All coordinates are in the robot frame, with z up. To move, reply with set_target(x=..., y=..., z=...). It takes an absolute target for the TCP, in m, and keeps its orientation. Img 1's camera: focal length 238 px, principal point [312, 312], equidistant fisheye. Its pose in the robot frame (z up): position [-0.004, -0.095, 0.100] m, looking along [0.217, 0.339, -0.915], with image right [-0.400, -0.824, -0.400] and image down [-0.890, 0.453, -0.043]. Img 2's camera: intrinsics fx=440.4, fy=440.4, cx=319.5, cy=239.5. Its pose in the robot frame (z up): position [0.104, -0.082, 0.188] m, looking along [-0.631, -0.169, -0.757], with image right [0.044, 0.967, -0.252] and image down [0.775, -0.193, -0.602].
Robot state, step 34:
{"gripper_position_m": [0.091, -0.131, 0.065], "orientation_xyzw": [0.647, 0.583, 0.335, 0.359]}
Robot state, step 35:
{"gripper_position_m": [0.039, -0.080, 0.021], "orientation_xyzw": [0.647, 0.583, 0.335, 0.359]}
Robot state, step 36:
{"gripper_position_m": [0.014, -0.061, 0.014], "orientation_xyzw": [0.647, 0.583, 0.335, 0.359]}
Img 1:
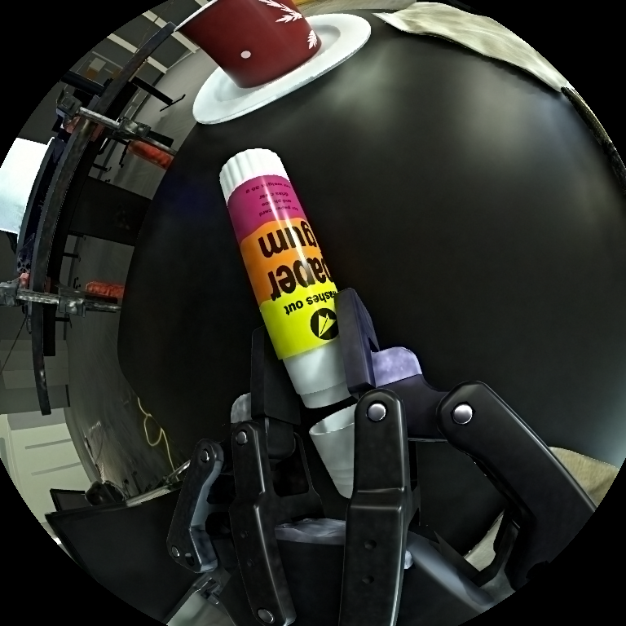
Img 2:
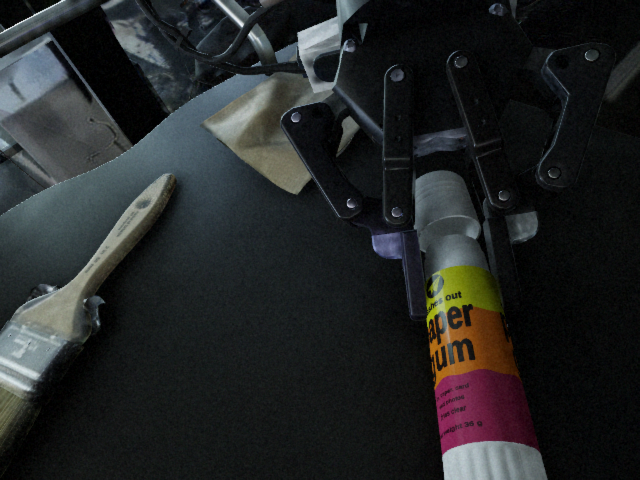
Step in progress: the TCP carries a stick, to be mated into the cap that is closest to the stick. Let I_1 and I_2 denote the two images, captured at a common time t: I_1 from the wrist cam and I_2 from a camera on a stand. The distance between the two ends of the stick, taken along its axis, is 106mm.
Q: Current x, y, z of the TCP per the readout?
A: [0.014, -0.061, 0.014]
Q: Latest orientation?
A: [0.647, 0.583, 0.335, 0.359]
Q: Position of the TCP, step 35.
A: [0.039, -0.080, 0.021]
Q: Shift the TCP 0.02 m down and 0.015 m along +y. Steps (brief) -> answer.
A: Now at [0.014, -0.061, 0.014]
Move by [0.000, 0.015, -0.020]
x: 0.014 + 0.000 = 0.014
y: -0.061 + 0.015 = -0.046
z: 0.014 - 0.020 = -0.006
Answer: set_target(x=0.014, y=-0.046, z=-0.006)
